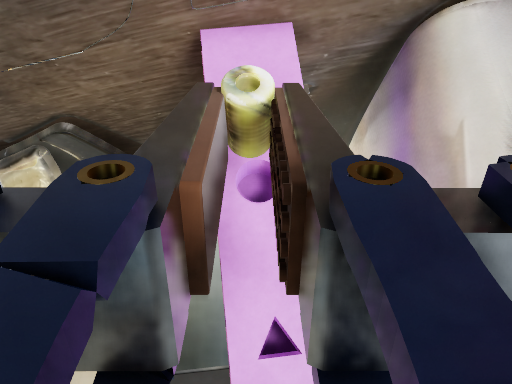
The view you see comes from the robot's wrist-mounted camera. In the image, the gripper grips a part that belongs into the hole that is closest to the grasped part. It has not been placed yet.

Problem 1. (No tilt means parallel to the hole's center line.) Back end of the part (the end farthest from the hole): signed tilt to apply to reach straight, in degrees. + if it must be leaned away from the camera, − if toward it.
-10.9°
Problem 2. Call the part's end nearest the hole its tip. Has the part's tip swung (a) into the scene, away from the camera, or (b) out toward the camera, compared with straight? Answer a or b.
b
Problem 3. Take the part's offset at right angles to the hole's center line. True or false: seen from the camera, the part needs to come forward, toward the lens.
True
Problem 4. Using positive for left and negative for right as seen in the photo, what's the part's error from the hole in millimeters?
+3.1 mm
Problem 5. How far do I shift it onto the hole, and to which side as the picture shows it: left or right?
3.1 mm to the right
